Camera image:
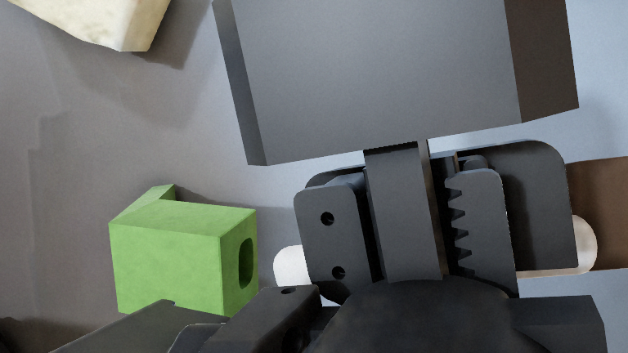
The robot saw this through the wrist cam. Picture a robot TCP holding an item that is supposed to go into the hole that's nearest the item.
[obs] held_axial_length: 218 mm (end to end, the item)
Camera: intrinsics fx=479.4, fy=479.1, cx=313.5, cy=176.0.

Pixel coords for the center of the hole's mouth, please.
[246, 263]

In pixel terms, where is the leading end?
[276, 272]

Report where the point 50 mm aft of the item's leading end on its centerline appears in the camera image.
[394, 261]

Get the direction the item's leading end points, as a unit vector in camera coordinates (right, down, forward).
[-0.93, 0.15, 0.33]

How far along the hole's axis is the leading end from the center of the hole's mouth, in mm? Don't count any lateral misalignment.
11 mm

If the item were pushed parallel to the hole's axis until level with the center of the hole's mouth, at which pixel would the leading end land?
[251, 269]

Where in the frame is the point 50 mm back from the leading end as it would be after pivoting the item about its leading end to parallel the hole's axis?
[396, 290]

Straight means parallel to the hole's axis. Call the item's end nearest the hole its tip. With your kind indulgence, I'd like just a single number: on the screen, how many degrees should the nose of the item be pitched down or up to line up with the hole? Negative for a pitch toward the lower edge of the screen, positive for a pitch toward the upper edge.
+12°

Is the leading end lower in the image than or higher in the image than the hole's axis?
lower

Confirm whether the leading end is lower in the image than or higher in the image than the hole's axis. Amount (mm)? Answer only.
lower, 2 mm

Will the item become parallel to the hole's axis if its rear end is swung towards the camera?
no

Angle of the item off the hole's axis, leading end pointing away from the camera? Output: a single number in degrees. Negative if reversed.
+6

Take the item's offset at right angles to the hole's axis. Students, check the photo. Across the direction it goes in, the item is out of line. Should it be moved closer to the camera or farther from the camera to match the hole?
Closer

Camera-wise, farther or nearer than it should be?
Farther

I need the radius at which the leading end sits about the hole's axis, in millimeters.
7 mm
